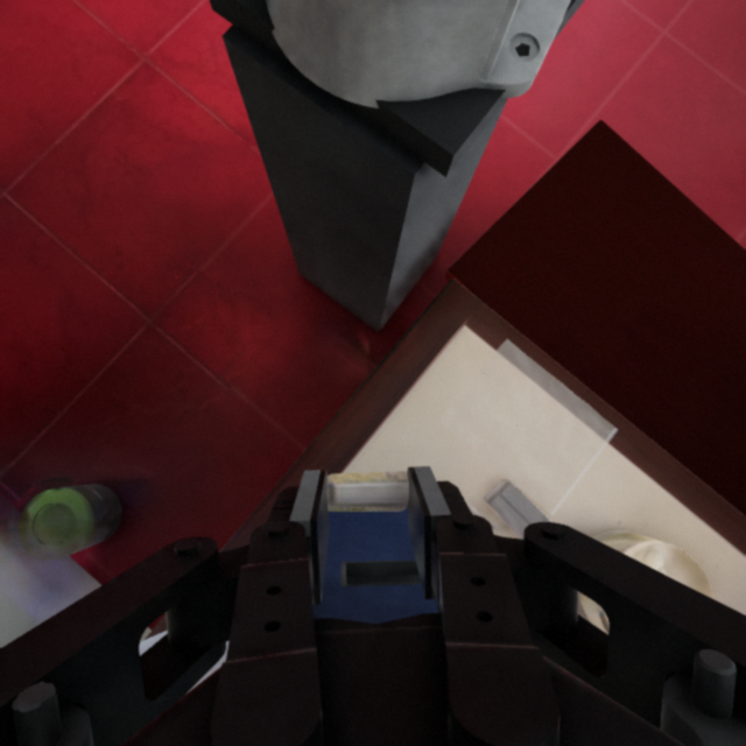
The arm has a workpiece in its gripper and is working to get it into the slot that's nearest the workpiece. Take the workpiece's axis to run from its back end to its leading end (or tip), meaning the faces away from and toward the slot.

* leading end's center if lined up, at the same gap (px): (390,491)
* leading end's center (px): (366,507)
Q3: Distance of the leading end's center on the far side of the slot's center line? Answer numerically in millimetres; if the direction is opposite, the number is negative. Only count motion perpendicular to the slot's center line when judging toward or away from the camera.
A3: -8.5
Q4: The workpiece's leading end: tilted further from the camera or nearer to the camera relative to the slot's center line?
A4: further
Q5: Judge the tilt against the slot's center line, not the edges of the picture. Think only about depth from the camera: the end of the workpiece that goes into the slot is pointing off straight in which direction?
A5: Away from the camera
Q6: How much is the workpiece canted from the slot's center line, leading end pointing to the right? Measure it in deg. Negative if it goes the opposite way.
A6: 0
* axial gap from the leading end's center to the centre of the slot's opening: 34.4 mm
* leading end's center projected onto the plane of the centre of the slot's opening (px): (366,590)
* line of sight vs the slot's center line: 47 degrees
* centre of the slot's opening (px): (388,572)
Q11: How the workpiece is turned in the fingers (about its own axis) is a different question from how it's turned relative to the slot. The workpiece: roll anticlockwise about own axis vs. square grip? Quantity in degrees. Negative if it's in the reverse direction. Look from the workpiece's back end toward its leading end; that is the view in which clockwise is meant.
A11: 2
